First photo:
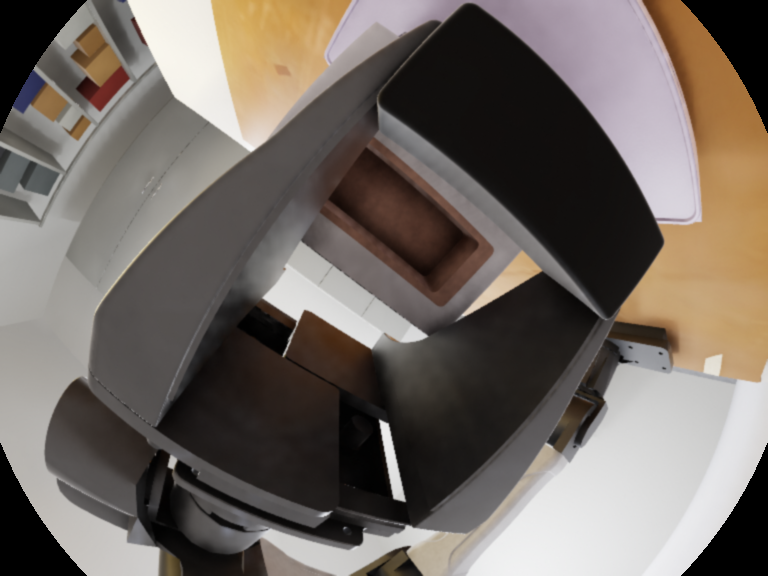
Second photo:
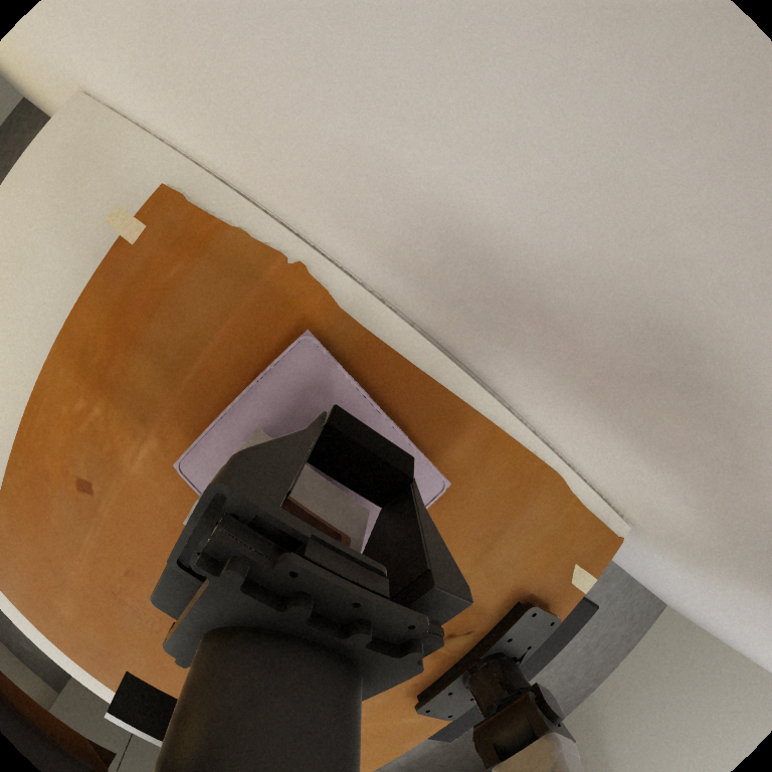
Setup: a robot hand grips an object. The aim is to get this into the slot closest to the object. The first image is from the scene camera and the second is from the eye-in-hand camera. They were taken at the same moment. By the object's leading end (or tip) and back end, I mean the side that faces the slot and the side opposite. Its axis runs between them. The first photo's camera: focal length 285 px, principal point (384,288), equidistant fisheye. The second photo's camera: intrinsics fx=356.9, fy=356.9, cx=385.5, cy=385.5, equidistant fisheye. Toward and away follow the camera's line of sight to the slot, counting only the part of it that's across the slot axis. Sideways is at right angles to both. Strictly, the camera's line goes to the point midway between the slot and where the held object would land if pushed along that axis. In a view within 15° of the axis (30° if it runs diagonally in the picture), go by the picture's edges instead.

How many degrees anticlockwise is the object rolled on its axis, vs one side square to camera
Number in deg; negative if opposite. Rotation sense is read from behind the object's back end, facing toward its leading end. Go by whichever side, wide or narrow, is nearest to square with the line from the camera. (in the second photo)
+19
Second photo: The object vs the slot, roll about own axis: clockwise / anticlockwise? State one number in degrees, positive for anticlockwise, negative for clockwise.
+4
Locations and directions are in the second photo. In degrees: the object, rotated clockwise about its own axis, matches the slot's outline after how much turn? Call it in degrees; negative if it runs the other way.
+4
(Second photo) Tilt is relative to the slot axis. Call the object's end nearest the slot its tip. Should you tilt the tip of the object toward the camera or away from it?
toward
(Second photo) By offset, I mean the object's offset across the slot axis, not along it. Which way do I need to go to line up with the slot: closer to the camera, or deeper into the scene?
Closer to the camera.
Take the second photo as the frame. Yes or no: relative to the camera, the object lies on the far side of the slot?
Yes
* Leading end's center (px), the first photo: (501,170)
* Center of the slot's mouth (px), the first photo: (396,215)
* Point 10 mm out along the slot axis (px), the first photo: (400,220)
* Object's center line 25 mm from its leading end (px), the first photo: (572,177)
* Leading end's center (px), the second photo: (344,472)
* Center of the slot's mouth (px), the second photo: (295,522)
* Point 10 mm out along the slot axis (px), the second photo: (305,513)
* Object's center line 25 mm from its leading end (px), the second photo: (373,443)
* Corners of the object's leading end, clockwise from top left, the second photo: (308,434), (385,484), (382,510), (297,458)
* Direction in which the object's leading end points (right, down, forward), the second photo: [-0.61, 0.68, 0.40]
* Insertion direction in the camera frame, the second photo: [-0.63, 0.69, 0.35]
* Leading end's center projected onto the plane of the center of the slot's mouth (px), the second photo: (316,500)
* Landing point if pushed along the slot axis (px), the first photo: (460,170)
